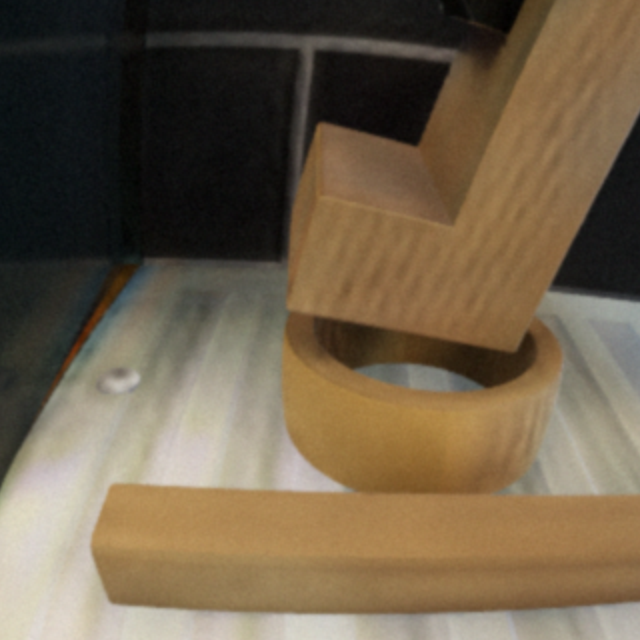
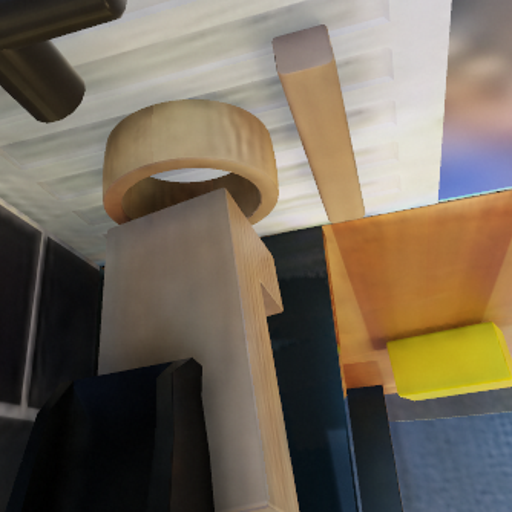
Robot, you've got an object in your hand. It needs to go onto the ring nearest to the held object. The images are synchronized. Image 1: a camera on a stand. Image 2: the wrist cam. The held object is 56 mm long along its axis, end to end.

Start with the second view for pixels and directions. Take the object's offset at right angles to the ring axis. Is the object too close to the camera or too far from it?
Too far

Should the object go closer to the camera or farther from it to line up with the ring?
Closer

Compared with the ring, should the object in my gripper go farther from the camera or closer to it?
It should go closer to the camera.

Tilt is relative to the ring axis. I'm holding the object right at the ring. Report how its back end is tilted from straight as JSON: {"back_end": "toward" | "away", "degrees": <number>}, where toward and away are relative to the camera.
{"back_end": "toward", "degrees": 12.2}

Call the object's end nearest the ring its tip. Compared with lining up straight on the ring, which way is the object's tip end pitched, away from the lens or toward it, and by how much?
Away from the lens, 12.2°

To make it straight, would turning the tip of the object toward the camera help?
Yes
